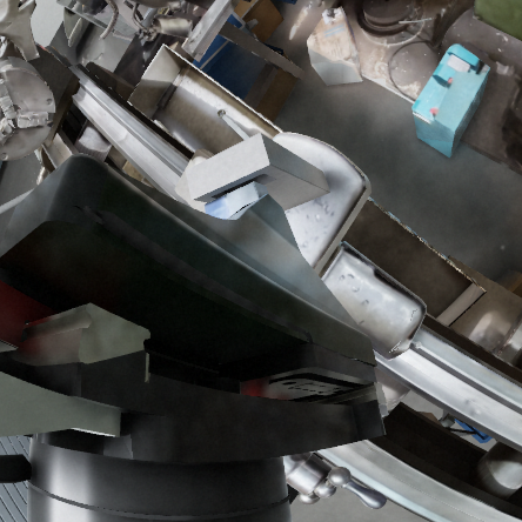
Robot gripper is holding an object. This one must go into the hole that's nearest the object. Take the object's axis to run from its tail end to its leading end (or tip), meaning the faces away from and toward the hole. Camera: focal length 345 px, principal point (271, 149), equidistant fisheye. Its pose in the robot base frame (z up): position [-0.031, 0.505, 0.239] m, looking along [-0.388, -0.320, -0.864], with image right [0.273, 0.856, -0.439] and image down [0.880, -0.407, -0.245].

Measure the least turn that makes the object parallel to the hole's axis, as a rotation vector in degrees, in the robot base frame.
[0, 1, -1]
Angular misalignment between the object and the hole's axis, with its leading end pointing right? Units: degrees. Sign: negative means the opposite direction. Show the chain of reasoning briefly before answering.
Leading end at (234, 195)
10 mm back along its center line: (240, 215)
If it were straight, that would be at (240, 215)
The difference has a component of 0.3 px right
At about 2.15 px/mm, that's 0.3 / 2.15 = 0.1 mm
Its tail end leans asin(0.1 / 10) = 1° that way, so its leading end points left
Final answer: -1
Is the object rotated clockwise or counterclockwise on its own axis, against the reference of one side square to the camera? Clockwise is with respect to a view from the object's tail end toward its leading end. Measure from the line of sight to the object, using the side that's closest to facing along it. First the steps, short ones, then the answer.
Across its leading end, its midline runs from (210, 206) to (260, 183)
Square to the camera, that would run from (205, 203) to (263, 187)
So it's rolled about 27° counterclockwise
Final answer: Counterclockwise
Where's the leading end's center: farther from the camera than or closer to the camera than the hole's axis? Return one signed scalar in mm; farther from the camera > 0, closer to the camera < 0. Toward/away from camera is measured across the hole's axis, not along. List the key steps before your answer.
Leading end at (234, 195), hole at (244, 188)
Gap along the axis ≈ 2.8 mm
Pushed straight in, it lands at (233, 190)
Its miss has a component of 0.8 px closer to the camera
Scale that way ≈ 0.64 px/mm
Offset = 0.8 / 0.64 = 1.2 mm
Final answer: -1.2
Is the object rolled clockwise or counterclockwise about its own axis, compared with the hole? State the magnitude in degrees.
Clockwise, 2°
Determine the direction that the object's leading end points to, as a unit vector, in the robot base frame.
[-1.00, -0.02, -0.02]
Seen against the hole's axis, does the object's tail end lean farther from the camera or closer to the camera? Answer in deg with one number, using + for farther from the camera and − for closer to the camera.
-2
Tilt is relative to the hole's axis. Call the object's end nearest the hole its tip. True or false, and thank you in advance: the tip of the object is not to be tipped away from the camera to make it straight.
True
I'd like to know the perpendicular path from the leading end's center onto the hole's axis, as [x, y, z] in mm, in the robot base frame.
[0.0, 3.9, -3.5]
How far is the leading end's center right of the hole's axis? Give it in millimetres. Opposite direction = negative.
-5.1
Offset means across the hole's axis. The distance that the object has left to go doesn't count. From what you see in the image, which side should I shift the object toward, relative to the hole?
The right
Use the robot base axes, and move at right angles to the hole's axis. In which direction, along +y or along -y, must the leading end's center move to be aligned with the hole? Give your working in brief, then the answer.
Move right ≈ 5.1 mm, along [0.00, 0.88, -0.47]
Move farther from the camera ≈ 1.3 mm, along [0.00, -0.47, -0.88]
y: 5.1 × 0.88 + 1.3 × -0.47 = 3.9 mm
Final answer: +y
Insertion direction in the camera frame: [-0.27, -0.88, 0.39]
